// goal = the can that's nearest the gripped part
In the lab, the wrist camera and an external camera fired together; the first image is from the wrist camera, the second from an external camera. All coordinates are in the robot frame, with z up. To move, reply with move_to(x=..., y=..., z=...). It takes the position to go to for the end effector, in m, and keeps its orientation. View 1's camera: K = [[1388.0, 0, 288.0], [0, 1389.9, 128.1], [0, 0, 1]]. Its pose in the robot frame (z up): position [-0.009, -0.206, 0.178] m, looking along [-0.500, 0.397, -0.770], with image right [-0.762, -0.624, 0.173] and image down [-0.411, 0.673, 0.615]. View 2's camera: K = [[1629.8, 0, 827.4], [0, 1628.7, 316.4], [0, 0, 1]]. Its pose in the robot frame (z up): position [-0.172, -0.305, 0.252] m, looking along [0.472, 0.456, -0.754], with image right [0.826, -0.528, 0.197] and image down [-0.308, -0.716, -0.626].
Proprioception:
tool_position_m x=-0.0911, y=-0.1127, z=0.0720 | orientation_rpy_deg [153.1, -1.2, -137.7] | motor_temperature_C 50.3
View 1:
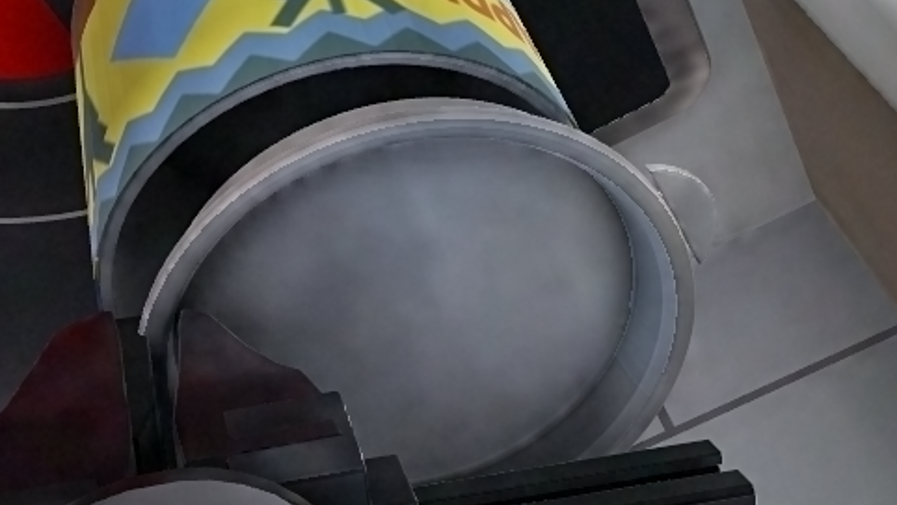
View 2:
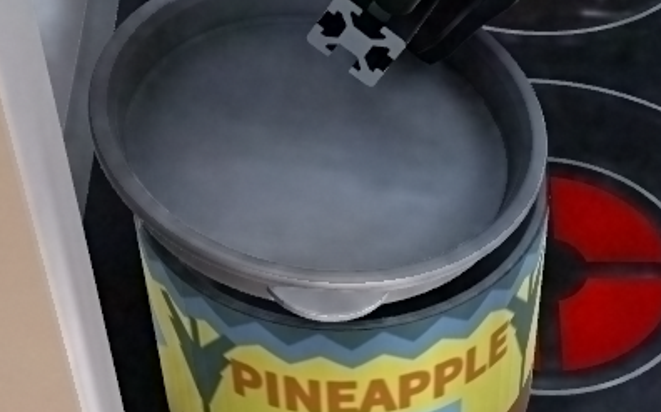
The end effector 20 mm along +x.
move_to(x=-0.0711, y=-0.1127, z=0.0720)
